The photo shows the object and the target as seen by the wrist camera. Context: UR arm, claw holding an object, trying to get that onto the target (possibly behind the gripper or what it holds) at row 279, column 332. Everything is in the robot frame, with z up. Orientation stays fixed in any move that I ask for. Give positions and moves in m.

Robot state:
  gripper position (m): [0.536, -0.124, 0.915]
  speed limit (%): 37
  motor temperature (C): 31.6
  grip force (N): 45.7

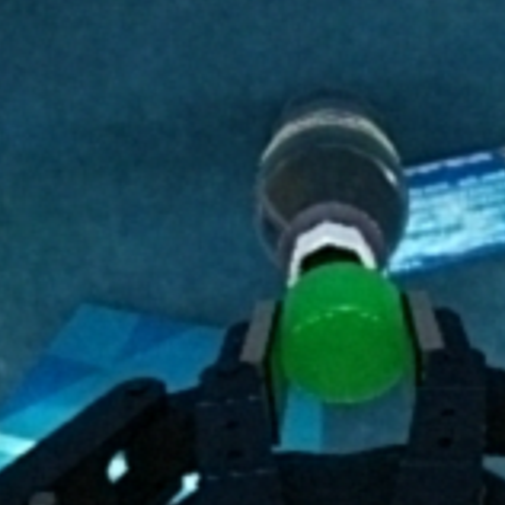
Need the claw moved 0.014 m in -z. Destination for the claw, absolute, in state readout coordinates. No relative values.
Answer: [0.536, -0.124, 0.901]
